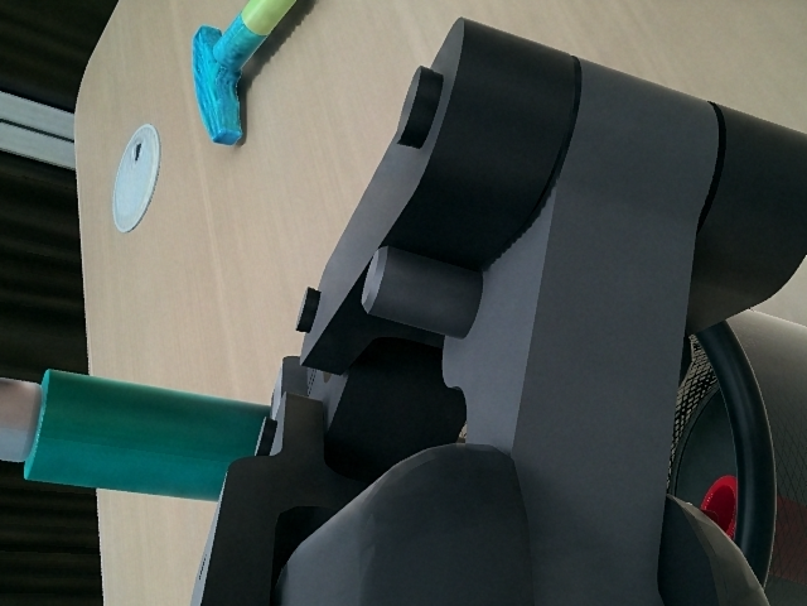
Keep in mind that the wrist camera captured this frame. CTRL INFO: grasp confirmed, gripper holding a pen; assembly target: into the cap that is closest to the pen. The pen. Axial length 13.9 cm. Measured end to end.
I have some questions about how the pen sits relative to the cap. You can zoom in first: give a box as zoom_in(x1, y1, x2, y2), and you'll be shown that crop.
zoom_in(627, 426, 807, 606)
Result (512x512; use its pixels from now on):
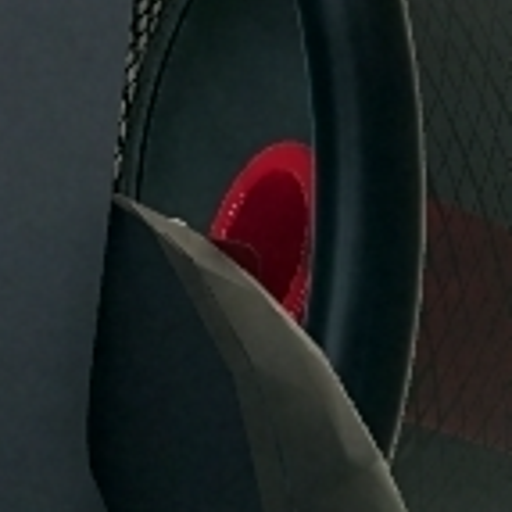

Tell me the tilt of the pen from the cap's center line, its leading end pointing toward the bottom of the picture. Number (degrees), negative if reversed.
-9

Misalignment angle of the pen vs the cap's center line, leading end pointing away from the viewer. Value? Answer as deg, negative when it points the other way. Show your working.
If it were straight, the pen would be seen about 64° from end-on
It's seen about 46° from end-on
Its tail end leans 64 - 46 = 18° toward the viewer, so its leading end points away from the viewer
Answer: 18

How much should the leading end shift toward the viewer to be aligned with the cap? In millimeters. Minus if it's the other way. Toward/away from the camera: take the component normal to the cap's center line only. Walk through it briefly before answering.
Leading end at (252, 269), cap at (257, 251)
Gap along the axis ≈ 3.5 mm
Pushed straight in, it lands at (298, 285)
Its miss has a component of 49.0 px toward the viewer
Scale that way ≈ 6.7 px/mm
Offset = 49.0 / 6.7 = 7.3 mm
Answer: -7.3

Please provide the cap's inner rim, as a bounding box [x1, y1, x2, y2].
[212, 169, 304, 335]

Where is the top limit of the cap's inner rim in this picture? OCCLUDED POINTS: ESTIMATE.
(283, 169)

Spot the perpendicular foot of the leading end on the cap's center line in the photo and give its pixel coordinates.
(213, 235)
